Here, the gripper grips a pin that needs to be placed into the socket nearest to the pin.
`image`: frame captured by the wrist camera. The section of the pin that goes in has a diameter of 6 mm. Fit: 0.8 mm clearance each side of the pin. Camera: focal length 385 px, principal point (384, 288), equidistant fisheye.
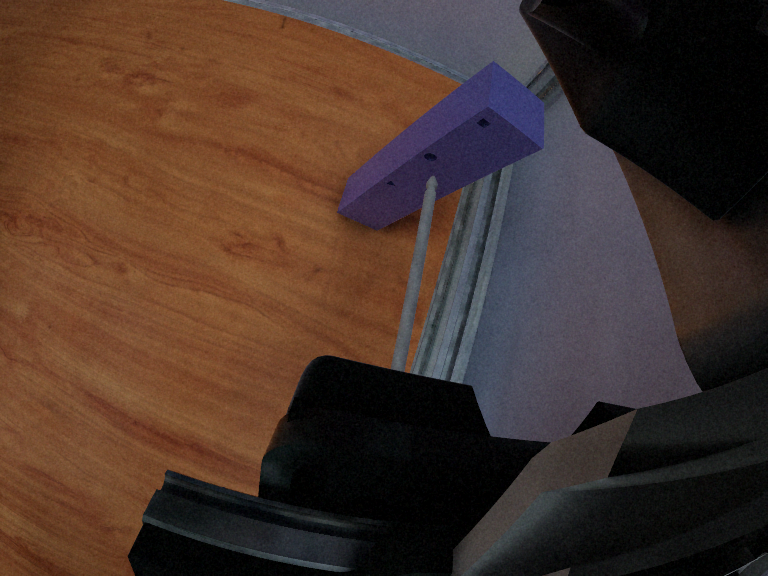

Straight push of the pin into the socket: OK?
Not yet. Swing the pin's rear end 9 degrees away from the camera, pivoting on its leading end. Shift the pin 4 mm left and 9 mm away from the camera. Then slide it straight in.
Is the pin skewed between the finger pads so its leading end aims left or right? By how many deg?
1 degree right
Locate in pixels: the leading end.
(433, 176)
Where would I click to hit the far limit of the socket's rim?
(429, 160)
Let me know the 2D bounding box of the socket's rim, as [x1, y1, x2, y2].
[424, 153, 436, 160]
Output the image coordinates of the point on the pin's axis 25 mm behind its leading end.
(426, 213)
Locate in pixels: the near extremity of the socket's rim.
(431, 153)
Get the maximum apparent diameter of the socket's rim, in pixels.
13
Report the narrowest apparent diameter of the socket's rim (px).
7
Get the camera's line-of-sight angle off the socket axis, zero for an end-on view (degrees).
54
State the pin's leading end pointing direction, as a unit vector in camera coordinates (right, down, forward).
[0.20, -0.89, 0.41]
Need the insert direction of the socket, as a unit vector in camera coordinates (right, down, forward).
[0.23, -0.94, 0.26]
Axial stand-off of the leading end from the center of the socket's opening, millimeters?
19 mm
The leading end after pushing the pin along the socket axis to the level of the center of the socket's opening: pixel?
(439, 149)
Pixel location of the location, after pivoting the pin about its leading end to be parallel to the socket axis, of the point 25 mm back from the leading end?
(424, 216)
